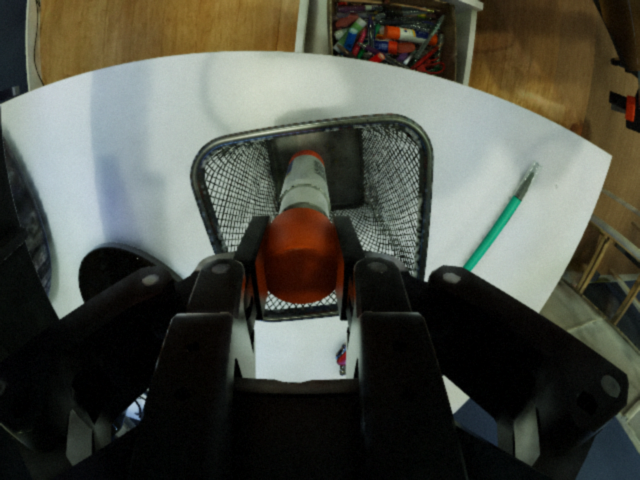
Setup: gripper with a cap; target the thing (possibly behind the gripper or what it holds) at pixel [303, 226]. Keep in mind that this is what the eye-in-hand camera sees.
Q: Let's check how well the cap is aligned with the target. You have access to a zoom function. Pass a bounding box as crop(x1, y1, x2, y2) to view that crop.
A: crop(230, 190, 360, 320)
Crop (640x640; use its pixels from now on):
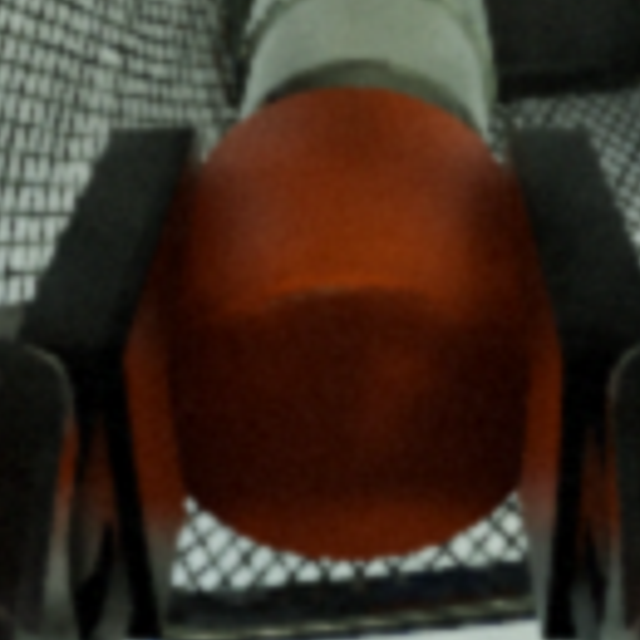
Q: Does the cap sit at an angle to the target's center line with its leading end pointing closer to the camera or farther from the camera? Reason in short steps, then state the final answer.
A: Leading end at (351,229)
20 mm back along its center line: (348,390)
If it were straight, that would be at (344,371)
The difference has a component of 18.9 px farther from the camera
At about 11.24 px/mm, that's 18.9 / 11.24 = 1.7 mm
Its tail end leans asin(1.7 / 20) = 5° that way, so its leading end points closer to the camera
So: Closer
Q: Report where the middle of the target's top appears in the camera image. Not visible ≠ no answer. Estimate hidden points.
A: (361,179)
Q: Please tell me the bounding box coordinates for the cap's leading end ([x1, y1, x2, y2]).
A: [187, 84, 516, 354]
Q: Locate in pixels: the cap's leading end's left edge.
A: (187,222)
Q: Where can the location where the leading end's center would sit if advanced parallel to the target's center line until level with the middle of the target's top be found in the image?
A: (355,163)
